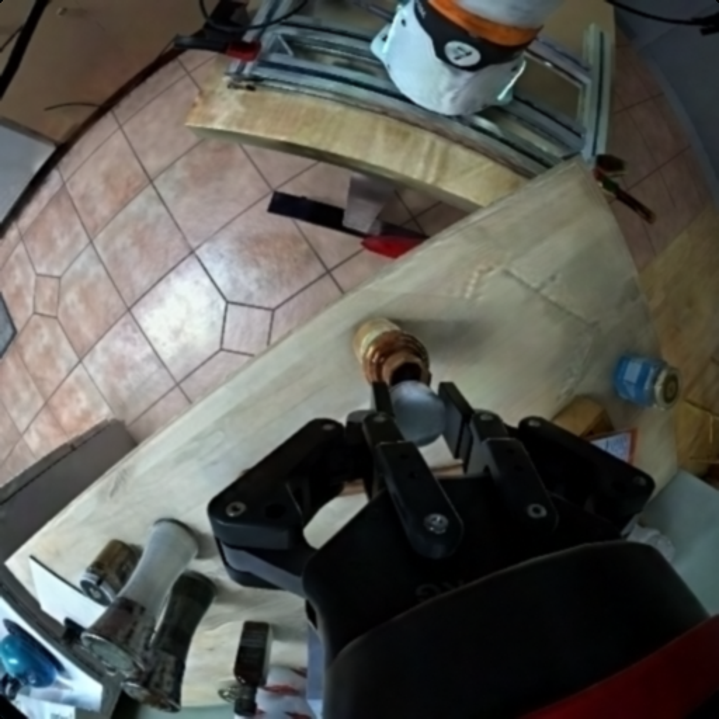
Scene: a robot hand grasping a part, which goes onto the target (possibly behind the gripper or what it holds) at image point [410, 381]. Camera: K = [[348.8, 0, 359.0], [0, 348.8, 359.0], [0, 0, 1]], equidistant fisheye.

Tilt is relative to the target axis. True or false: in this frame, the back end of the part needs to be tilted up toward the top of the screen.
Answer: False
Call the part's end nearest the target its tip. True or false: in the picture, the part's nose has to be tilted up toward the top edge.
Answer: True
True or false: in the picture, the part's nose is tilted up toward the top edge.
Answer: False
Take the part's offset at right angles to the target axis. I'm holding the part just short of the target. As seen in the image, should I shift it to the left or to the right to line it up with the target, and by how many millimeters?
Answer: To the right, 2 mm
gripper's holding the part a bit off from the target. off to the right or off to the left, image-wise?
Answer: to the left
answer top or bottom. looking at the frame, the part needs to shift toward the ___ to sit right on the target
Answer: top
